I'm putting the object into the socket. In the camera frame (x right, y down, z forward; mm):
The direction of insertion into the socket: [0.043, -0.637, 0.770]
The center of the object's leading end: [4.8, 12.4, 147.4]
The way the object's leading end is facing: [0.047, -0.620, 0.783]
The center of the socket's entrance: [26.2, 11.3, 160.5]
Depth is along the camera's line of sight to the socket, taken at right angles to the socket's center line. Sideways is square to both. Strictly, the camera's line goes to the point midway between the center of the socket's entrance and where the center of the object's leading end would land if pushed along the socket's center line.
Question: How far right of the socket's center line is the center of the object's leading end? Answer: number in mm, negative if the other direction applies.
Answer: -20.0

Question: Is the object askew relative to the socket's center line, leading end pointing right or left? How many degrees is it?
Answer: 0°

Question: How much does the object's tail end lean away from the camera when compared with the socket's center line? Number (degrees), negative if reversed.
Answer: -1

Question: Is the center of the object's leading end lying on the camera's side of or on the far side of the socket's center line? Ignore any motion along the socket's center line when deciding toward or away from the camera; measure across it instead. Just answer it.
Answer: Camera's side
